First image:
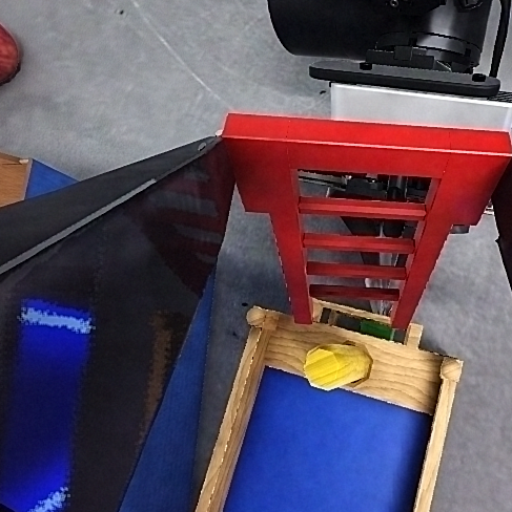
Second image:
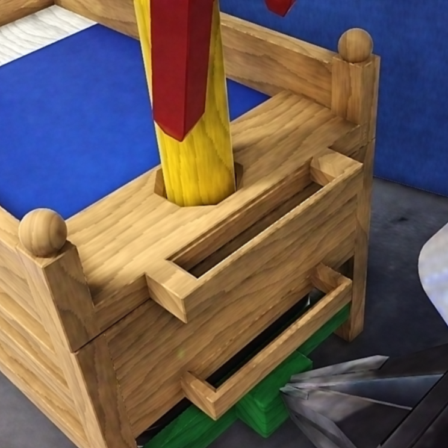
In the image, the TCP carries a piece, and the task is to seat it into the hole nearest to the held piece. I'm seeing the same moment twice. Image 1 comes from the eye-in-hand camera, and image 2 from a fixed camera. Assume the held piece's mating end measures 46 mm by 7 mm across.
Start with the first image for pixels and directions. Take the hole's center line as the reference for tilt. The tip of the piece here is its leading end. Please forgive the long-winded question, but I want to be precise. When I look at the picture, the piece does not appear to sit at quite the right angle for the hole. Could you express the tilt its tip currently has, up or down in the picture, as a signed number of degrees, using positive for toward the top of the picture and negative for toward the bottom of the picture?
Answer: -18°

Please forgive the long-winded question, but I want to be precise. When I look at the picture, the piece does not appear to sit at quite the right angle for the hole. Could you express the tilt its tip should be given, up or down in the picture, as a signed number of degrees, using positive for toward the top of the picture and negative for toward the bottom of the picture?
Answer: +18°

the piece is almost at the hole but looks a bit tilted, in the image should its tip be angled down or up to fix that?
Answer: its tip should be angled up.

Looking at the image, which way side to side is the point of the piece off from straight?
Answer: Left

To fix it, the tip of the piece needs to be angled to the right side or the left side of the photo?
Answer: It needs to be angled to the right side.

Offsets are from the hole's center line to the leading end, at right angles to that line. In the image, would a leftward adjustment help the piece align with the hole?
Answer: Yes

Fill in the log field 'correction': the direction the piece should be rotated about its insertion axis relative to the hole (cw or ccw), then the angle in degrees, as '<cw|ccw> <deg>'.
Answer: cw 14

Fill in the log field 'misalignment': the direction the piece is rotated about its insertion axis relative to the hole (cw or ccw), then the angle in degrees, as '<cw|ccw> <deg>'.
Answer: ccw 14

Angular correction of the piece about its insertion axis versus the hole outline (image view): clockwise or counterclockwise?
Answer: clockwise

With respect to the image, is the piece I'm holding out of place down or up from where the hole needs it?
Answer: down

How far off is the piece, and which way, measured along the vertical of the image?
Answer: 2 mm toward the bottom

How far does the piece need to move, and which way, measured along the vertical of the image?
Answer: 2 mm toward the top
